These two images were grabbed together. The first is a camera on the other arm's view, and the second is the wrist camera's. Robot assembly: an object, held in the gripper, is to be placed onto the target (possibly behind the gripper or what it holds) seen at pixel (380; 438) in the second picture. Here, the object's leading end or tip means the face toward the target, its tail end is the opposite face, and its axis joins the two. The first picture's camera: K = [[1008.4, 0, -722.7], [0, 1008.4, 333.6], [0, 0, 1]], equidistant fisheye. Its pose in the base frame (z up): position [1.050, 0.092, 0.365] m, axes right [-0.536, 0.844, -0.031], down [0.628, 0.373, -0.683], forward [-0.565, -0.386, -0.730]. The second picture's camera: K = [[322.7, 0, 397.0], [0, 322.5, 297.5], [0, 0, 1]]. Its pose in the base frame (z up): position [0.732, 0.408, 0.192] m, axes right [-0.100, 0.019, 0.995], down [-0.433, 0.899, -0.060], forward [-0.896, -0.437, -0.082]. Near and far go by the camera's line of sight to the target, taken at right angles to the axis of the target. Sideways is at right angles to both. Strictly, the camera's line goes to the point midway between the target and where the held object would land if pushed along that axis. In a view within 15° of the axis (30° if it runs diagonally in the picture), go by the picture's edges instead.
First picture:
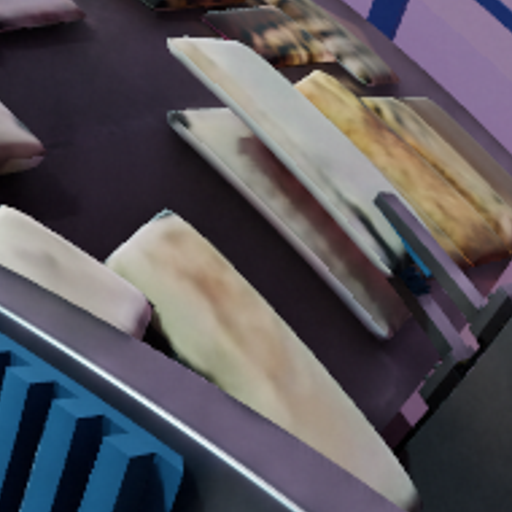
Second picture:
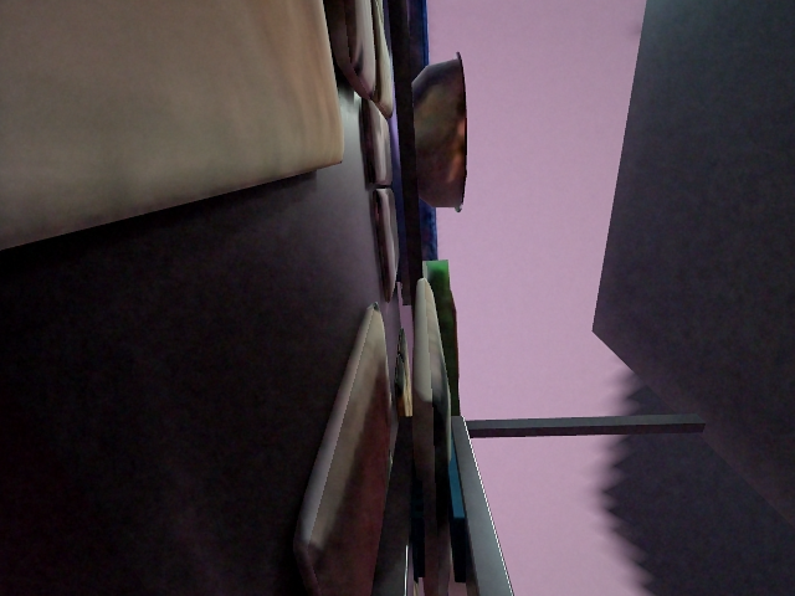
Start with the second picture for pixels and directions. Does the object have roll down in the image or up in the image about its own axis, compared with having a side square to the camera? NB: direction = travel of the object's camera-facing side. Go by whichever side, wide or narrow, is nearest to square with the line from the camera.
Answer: down
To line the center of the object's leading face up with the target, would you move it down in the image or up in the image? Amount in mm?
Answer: down, 29 mm
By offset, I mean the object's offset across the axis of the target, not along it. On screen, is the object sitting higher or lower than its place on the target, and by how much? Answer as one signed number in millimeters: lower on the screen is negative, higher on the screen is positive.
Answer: +29 mm
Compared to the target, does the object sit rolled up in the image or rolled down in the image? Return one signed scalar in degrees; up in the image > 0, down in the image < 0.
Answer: 6.0
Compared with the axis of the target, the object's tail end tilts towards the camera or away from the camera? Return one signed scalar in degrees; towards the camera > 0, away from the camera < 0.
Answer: -0.6
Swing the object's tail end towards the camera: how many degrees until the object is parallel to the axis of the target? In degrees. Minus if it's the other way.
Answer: 0.6
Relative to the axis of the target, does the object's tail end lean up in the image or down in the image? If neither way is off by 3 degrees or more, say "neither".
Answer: neither
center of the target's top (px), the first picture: (315, 196)
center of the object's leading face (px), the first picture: (303, 152)
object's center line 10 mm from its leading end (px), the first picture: (312, 137)
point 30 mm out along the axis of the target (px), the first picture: (341, 152)
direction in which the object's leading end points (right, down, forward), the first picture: [0.01, 0.68, 0.73]
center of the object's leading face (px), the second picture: (416, 383)
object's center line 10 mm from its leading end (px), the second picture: (434, 383)
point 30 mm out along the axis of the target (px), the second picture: (432, 437)
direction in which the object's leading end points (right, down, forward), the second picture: [-1.00, 0.04, 0.08]
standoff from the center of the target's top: 23 mm
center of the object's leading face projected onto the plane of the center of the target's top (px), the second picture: (377, 385)
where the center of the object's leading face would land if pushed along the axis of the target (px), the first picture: (284, 187)
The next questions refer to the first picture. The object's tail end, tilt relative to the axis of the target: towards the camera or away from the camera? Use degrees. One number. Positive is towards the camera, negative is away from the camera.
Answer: -1.1
